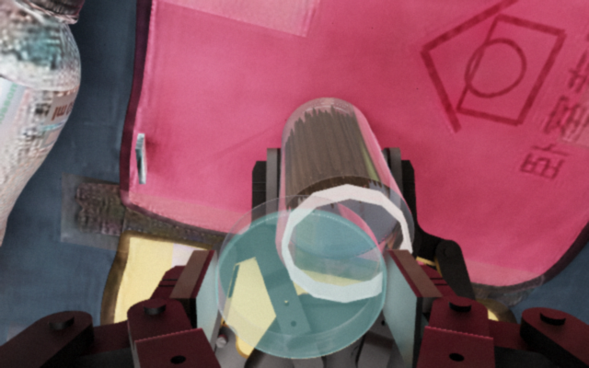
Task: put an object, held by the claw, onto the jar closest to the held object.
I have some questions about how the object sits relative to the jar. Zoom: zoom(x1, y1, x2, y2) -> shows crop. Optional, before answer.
zoom(150, 8, 510, 368)
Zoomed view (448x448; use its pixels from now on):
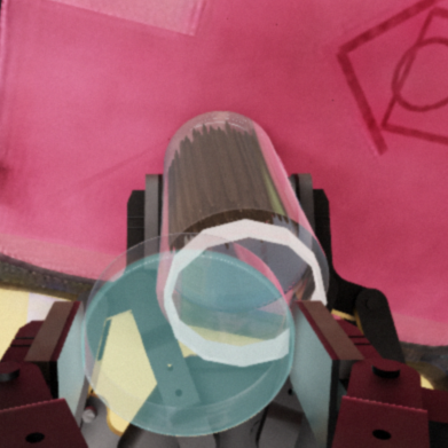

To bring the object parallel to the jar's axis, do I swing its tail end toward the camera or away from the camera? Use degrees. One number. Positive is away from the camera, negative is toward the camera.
6

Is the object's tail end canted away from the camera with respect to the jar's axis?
no

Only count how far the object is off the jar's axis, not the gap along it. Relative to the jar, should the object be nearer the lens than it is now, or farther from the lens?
Farther

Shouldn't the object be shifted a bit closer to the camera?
No

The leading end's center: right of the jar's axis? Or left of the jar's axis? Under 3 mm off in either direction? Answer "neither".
left

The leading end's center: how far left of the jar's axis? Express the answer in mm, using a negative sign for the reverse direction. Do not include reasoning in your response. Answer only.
17

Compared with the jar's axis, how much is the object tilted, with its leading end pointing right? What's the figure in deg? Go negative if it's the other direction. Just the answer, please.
-1
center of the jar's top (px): [245, 304]
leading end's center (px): [186, 325]
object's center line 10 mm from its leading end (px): [187, 346]
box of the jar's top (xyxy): [165, 233, 325, 366]
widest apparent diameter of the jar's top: 160 px
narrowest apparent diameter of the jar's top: 131 px
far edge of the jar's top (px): [251, 366]
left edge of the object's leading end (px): [86, 337]
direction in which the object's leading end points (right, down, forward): [-0.02, -0.36, 0.93]
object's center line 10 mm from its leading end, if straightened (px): [187, 349]
